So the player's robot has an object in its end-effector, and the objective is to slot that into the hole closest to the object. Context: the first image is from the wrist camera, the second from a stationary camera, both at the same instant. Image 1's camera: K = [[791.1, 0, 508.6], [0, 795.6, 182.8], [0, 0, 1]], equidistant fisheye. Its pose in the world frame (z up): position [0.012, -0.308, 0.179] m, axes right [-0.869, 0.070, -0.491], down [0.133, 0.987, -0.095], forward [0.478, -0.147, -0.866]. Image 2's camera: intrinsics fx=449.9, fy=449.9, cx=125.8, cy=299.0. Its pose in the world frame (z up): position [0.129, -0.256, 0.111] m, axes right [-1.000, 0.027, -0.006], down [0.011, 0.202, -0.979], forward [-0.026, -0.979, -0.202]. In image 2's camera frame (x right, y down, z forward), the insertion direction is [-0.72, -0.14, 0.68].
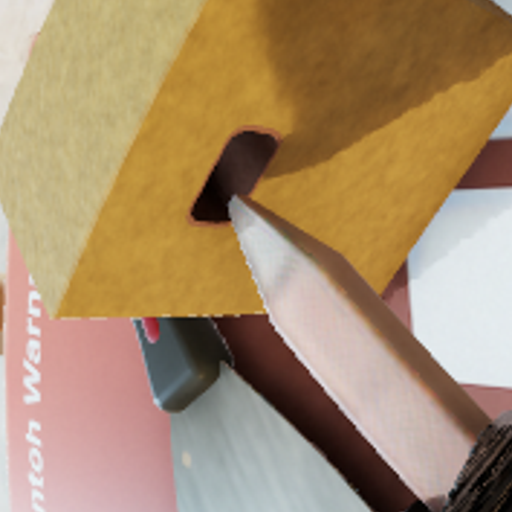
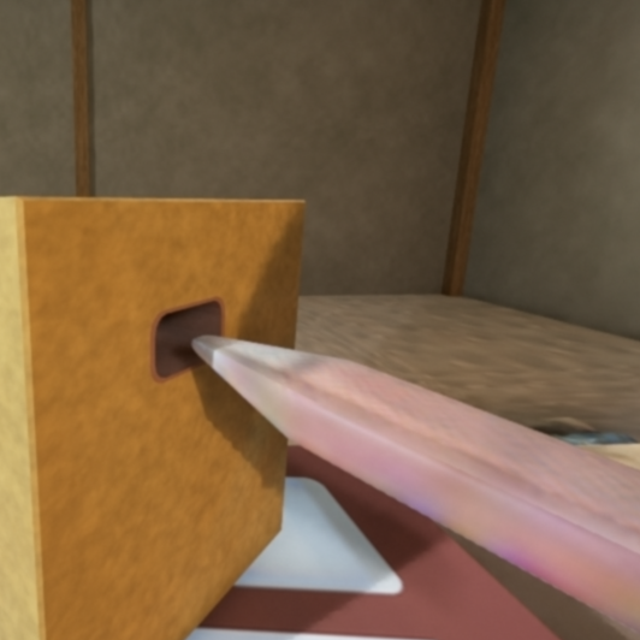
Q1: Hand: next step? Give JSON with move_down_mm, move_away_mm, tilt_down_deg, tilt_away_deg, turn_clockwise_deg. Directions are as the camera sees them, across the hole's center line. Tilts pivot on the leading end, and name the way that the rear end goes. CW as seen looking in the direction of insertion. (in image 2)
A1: {"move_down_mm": -0.3, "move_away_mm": 2.3, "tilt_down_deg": -9, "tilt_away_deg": 1, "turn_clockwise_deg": 2}
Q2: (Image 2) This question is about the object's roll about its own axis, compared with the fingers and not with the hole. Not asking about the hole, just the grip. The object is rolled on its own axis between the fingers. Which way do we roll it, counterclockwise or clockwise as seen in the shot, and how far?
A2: Clockwise, 3.7°
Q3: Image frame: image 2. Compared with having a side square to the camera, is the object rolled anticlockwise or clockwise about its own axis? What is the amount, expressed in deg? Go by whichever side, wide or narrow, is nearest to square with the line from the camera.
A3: 28.3 deg anticlockwise
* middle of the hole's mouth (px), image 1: x=233, y=178
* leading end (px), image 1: x=233, y=198
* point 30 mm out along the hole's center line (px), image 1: x=326, y=297
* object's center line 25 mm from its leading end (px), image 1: x=319, y=304
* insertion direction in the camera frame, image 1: [-0.66, -0.61, 0.44]
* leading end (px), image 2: x=196, y=340
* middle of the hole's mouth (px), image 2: x=191, y=337
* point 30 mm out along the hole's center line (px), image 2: x=379, y=381
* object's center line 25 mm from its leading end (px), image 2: x=345, y=408
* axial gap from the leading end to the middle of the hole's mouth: 2.7 mm
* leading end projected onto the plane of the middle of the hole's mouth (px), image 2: x=183, y=337
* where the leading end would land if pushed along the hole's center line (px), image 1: x=225, y=188
